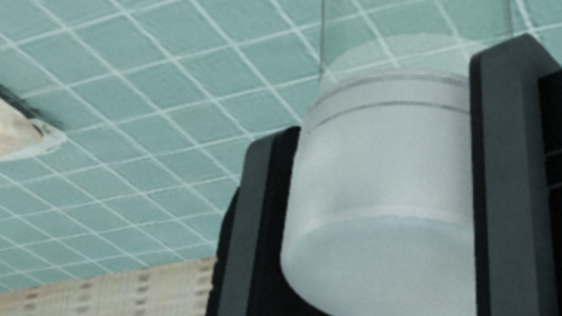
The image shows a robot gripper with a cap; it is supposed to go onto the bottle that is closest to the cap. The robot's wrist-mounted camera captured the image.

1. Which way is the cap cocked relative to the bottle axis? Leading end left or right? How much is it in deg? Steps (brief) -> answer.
Leading end at (415, 140)
20 mm back along its center line: (406, 276)
If it were straight, that would be at (420, 284)
The difference has a component of 12.7 px left
At about 8.31 px/mm, that's 12.7 / 8.31 = 1.5 mm
Its tail end leans asin(1.5 / 20) = 4° that way, so its leading end points right
Answer: 4° right

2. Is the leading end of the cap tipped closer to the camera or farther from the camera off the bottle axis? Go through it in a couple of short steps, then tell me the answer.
If it were straight, the cap would be seen about 61° from end-on
It's seen about 54° from end-on
Its tail end leans 61 - 54 = 7° closer to the camera, so its leading end points farther from the camera
Answer: farther

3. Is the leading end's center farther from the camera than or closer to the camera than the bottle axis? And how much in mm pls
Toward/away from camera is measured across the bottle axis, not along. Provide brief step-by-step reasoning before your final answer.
Leading end at (415, 140), bottle at (417, 91)
Gap along the axis ≈ 4.2 mm
Pushed straight on, it lands at (414, 114)
Its miss has a component of 22.3 px farther from the camera
Scale that way ≈ 3.92 px/mm
Offset = 22.3 / 3.92 = 5.7 mm
Answer: 5.7 mm farther

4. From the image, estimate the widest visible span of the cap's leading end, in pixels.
231

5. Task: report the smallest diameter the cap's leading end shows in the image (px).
134

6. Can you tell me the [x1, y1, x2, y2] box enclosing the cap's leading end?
[302, 66, 532, 201]
